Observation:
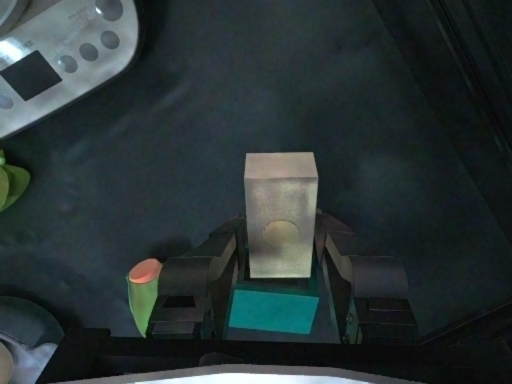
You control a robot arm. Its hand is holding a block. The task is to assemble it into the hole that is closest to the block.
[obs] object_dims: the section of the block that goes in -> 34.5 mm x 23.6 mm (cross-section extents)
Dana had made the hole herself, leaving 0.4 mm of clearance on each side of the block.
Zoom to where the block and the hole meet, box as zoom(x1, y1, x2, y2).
zoom(190, 140, 400, 350)
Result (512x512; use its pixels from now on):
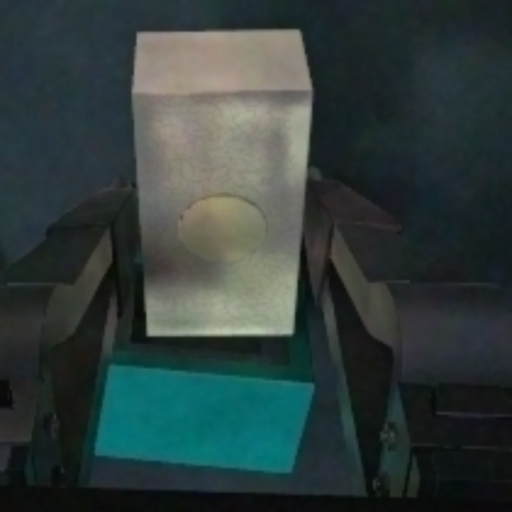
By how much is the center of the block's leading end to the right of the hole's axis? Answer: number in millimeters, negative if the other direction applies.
3.7
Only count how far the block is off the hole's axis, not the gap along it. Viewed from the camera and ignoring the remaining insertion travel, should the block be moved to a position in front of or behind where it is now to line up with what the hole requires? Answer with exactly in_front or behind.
behind
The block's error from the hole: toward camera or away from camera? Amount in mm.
Toward camera, 1.5 mm.
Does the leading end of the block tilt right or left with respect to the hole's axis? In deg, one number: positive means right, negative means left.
6
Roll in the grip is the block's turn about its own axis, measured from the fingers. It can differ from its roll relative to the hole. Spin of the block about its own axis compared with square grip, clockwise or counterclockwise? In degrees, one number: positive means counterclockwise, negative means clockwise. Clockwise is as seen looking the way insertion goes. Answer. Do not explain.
1
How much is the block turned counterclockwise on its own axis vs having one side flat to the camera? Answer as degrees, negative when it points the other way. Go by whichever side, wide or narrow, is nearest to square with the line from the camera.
2
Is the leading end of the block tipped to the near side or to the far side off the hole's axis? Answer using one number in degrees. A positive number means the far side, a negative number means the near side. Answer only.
2
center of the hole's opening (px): [201, 311]
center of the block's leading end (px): [218, 298]
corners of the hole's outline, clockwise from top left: [136, 270], [269, 282], [273, 356], [128, 342]
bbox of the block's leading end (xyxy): [147, 263, 293, 336]
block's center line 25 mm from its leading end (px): [219, 223]
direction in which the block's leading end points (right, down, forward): [0.03, 0.80, 0.60]
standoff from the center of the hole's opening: 7.2 mm
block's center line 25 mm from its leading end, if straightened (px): [230, 223]
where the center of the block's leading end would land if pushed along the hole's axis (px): [215, 318]
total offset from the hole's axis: 4.0 mm
